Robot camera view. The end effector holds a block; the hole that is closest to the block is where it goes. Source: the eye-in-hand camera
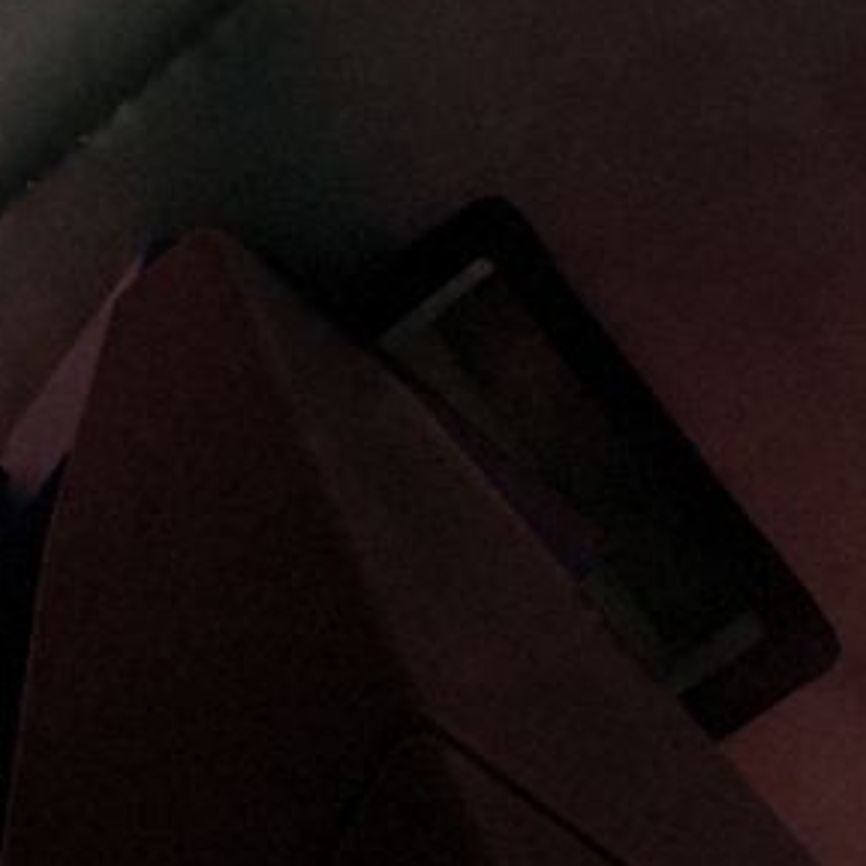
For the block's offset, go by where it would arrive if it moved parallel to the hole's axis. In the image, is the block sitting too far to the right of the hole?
No

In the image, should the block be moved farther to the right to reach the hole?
Yes

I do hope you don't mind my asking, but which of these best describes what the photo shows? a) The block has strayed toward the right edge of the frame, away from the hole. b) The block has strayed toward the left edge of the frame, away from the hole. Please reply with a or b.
b

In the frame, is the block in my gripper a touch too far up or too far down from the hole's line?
up

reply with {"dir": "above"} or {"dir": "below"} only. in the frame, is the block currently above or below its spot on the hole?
{"dir": "above"}

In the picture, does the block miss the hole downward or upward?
It misses upward in the picture.

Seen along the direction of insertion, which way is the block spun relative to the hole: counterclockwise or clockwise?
It's spun counterclockwise.
